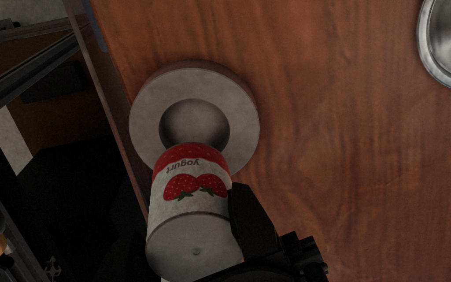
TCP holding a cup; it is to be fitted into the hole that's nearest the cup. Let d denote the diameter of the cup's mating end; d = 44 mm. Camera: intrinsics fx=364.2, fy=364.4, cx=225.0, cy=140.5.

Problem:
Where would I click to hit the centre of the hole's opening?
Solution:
(194, 131)
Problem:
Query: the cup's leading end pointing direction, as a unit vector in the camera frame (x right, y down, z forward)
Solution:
[-0.12, -0.51, 0.85]
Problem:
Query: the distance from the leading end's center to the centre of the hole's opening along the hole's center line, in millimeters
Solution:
28.6
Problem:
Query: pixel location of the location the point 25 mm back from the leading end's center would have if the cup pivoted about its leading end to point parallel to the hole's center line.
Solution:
(187, 200)
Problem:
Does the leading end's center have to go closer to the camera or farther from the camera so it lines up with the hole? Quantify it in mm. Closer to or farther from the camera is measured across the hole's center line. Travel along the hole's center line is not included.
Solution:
12.2 mm closer
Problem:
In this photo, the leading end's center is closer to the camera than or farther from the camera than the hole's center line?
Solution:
Farther
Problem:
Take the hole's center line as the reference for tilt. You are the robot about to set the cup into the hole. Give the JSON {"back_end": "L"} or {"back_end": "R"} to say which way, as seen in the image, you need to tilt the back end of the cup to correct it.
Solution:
{"back_end": "L"}
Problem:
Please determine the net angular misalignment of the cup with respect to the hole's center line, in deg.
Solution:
7
